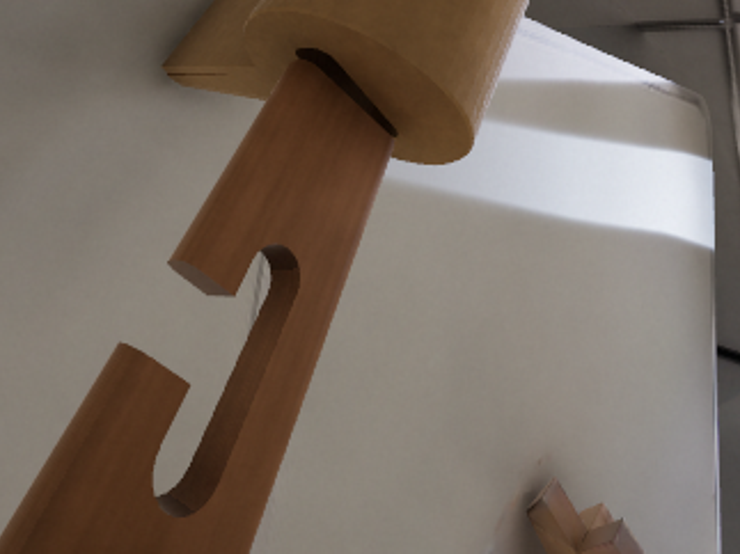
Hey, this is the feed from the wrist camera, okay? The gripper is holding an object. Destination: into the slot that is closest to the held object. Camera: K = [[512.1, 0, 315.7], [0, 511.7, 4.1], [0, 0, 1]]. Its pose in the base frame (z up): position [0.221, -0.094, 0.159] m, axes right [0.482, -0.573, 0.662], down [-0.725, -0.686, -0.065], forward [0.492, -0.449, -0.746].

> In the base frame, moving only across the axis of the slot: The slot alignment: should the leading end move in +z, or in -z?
-z
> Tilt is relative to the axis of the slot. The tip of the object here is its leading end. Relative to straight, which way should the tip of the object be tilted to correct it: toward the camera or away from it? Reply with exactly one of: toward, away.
toward
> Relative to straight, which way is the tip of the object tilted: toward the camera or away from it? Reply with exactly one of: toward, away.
away
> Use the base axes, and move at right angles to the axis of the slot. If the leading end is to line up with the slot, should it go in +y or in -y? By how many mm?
-y, 1 mm
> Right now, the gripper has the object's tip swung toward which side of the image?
Left
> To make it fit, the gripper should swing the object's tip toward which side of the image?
Right
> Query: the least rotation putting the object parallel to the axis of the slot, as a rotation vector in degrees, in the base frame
[0, -12, 6]
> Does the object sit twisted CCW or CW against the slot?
It sits twisted 14° CCW.
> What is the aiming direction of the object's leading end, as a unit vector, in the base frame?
[0.97, -0.10, -0.21]
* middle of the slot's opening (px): [348, 94]
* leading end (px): [341, 107]
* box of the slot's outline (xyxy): [295, 47, 398, 136]
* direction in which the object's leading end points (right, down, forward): [0.39, -0.62, 0.68]
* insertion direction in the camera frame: [0.48, -0.73, 0.49]
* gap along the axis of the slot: 4 mm
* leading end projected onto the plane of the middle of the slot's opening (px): [349, 91]
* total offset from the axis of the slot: 2 mm
